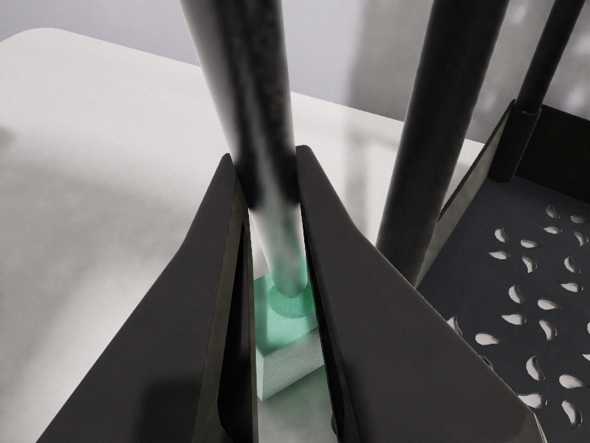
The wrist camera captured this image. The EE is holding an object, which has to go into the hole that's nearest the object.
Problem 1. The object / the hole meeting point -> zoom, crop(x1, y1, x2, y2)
crop(200, 220, 380, 400)
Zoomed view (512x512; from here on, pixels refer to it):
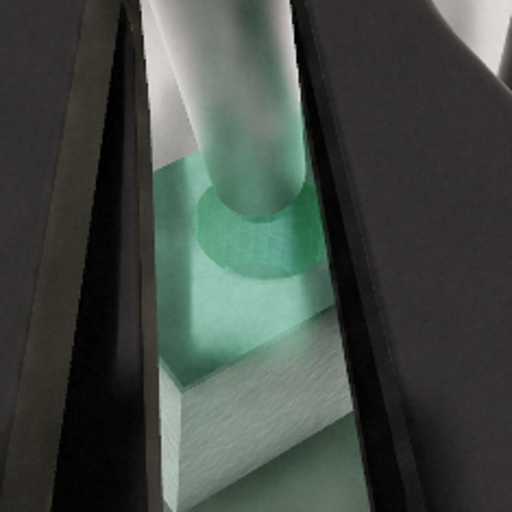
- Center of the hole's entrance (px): [263, 222]
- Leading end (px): [257, 170]
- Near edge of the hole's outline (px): [258, 280]
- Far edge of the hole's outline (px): [268, 168]
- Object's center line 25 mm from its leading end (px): [246, 117]
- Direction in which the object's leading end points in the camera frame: [0.04, 0.35, 0.94]
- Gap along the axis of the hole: 0.4 cm
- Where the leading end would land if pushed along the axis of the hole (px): [256, 188]
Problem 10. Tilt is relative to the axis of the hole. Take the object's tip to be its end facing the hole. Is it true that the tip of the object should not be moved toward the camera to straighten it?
No
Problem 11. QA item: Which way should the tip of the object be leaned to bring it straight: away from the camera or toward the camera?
The tip should be leaned 27° toward the camera.
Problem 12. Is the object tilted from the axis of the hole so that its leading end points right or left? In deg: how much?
4° right
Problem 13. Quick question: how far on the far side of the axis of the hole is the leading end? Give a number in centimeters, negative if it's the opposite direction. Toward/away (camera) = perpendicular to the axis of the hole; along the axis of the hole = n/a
0.6
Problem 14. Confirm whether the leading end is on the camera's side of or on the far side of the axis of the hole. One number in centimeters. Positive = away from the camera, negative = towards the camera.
0.6
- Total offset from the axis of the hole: 0.6 cm
